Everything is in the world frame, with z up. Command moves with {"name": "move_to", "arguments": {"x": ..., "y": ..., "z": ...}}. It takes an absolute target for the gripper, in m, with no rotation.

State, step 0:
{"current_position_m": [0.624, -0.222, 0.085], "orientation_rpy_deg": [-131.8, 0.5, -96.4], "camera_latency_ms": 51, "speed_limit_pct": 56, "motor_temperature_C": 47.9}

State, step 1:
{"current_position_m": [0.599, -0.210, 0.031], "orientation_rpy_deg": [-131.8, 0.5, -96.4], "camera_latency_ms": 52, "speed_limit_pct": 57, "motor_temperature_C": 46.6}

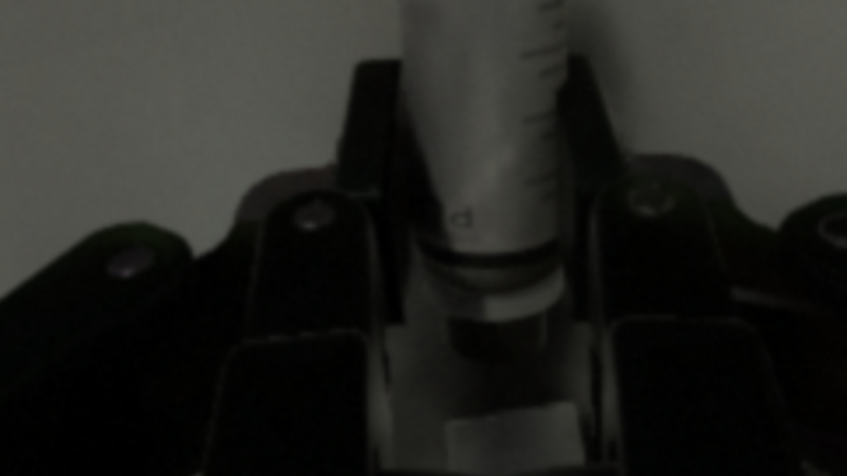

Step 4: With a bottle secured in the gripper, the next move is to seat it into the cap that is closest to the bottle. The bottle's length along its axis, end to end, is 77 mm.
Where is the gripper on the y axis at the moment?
-0.210 m
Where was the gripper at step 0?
[0.624, -0.222, 0.085]
